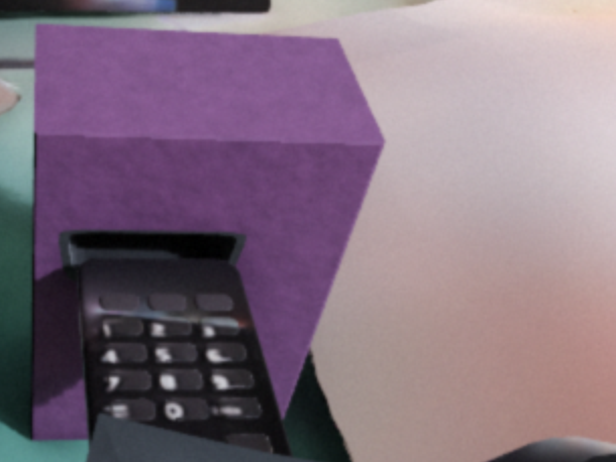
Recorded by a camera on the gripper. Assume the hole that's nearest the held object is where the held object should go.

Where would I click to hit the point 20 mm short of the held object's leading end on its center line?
(163, 327)
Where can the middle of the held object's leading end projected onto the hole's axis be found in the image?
(151, 263)
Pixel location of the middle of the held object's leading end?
(154, 277)
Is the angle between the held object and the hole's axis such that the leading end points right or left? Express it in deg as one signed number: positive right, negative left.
-2
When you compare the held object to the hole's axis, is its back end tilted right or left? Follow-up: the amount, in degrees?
2° right
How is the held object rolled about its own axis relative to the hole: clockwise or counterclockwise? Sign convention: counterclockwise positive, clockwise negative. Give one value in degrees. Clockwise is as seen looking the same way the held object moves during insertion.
-1
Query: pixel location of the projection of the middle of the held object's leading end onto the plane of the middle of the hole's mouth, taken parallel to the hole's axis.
(154, 271)
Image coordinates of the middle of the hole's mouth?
(151, 257)
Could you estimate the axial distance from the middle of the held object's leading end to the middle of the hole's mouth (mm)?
2.4
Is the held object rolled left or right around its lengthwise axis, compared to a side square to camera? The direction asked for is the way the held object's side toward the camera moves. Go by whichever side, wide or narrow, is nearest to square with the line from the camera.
Right
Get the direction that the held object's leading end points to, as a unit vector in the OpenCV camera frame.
[-0.12, -0.65, 0.75]
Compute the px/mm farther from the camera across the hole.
2.5
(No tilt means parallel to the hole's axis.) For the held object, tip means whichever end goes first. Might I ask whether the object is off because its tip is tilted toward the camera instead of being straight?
No
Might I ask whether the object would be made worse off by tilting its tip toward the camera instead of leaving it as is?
No
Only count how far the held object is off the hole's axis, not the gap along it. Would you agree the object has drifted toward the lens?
No
